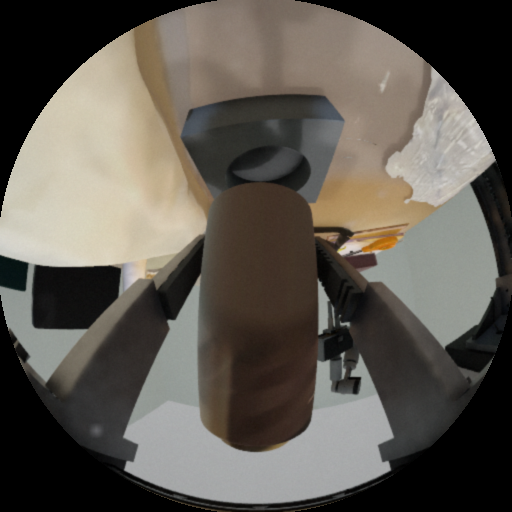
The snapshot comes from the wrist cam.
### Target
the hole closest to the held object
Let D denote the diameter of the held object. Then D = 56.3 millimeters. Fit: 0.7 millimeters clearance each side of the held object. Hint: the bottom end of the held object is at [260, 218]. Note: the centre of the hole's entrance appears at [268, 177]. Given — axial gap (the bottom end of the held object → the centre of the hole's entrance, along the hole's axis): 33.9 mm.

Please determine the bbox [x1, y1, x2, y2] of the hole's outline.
[225, 145, 310, 200]
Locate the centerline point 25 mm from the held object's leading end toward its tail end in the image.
[259, 260]
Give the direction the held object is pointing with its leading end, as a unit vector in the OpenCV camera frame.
[0.02, -0.91, 0.41]
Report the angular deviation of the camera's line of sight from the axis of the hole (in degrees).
50.7
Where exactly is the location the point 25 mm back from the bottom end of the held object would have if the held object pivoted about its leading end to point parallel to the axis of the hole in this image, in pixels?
[265, 263]
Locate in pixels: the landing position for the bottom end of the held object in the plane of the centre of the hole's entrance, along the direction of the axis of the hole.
[254, 172]
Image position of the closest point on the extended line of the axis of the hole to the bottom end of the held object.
[275, 222]
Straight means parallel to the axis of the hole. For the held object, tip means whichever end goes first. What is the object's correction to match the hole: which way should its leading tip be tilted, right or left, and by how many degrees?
Left, 5.4 degrees
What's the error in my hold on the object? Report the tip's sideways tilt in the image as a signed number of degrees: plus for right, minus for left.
5.4°
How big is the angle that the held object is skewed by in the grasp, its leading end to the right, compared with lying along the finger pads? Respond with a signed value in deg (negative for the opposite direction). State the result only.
0.4
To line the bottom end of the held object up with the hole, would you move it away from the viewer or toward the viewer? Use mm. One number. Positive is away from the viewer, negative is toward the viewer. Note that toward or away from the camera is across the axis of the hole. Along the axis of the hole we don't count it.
7
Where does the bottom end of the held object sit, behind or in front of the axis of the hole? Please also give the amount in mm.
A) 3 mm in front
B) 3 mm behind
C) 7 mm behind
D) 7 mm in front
D
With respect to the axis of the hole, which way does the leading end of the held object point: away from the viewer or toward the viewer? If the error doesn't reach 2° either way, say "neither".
away
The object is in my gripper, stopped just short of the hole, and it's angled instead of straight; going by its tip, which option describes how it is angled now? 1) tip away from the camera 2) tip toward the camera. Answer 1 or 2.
1
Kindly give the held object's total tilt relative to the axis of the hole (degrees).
11.3
